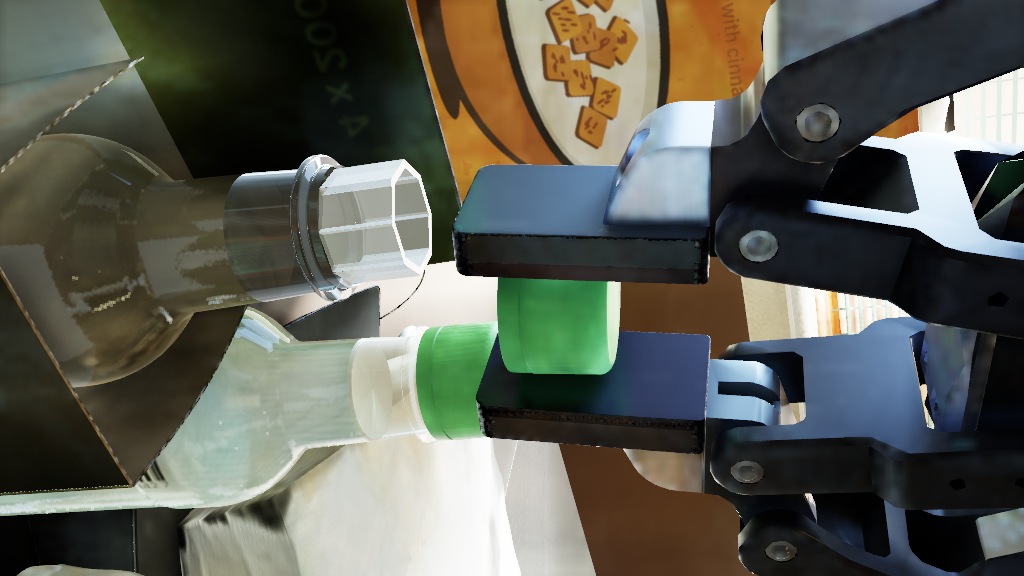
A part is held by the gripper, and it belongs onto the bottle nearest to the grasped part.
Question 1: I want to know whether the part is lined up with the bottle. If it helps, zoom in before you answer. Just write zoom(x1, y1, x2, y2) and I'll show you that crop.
zoom(320, 106, 790, 576)
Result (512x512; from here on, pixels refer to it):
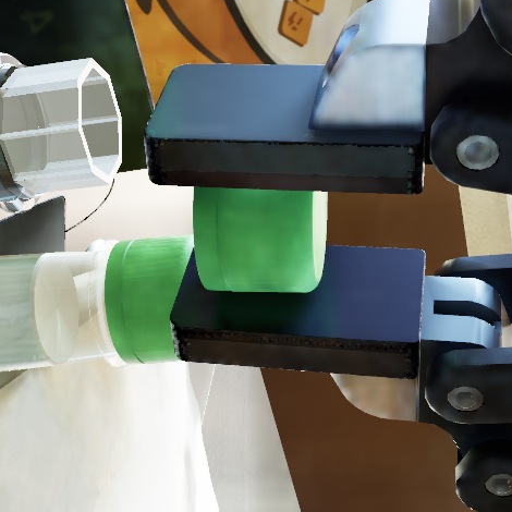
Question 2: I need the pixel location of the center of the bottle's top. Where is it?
(101, 121)
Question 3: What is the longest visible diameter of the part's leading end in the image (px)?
166 px
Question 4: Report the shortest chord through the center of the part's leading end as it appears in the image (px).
33 px
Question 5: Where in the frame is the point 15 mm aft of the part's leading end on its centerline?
(307, 208)
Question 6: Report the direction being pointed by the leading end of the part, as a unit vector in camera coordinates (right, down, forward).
[-0.98, -0.02, 0.20]
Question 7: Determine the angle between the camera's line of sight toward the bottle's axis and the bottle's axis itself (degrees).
70°
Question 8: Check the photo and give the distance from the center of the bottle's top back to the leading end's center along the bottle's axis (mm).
18 mm
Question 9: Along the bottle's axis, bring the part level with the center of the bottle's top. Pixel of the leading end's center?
(103, 218)
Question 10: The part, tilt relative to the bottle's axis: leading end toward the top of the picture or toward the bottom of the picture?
Up
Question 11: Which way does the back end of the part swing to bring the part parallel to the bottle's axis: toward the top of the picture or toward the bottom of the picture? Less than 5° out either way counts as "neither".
Up
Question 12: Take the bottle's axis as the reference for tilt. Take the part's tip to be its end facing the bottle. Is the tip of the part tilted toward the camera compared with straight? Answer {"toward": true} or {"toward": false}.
{"toward": true}
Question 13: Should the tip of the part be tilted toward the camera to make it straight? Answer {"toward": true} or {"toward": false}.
{"toward": false}
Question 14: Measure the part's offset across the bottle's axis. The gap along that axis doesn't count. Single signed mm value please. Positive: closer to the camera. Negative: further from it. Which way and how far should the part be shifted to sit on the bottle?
-4
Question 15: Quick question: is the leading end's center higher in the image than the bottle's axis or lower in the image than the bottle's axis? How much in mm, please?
Lower, 15 mm
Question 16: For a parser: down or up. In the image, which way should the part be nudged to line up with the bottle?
up
